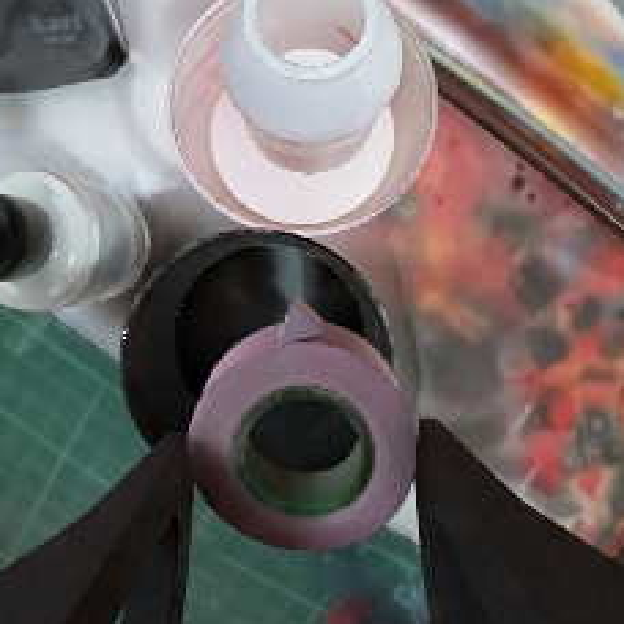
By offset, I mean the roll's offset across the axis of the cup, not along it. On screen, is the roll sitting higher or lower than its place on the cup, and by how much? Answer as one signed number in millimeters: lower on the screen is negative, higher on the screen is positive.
-7.5 mm

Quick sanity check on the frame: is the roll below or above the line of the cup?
Below

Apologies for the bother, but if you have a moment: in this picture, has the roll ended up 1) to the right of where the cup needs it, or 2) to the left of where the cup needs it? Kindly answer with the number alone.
1

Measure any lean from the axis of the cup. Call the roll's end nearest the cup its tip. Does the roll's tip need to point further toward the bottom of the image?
Yes
